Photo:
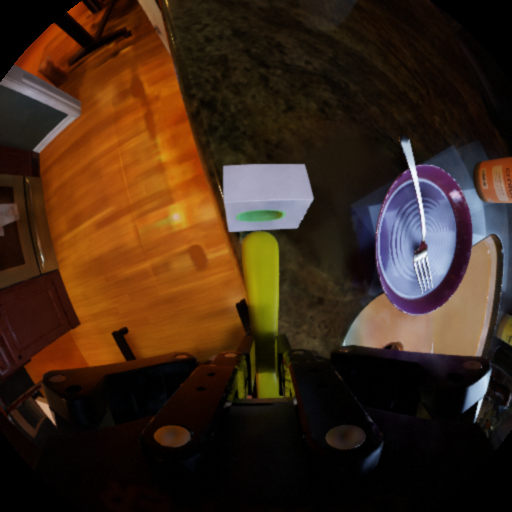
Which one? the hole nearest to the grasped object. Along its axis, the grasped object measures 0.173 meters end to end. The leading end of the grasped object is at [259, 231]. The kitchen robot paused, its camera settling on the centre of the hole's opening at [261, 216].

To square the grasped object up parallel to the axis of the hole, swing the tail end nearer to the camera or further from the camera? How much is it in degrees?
0°
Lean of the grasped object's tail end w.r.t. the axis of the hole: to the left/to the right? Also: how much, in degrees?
Left, 3°
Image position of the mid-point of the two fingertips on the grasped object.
[265, 351]
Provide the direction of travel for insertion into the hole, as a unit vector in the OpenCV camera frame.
[-0.09, -0.96, 0.28]
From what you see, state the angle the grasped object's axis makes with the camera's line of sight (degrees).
67°
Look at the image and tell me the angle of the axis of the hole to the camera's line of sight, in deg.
63°
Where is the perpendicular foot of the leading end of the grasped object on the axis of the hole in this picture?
[262, 231]
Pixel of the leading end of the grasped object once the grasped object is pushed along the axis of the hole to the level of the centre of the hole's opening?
[257, 216]
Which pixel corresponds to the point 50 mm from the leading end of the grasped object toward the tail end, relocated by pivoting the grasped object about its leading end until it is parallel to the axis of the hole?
[266, 310]
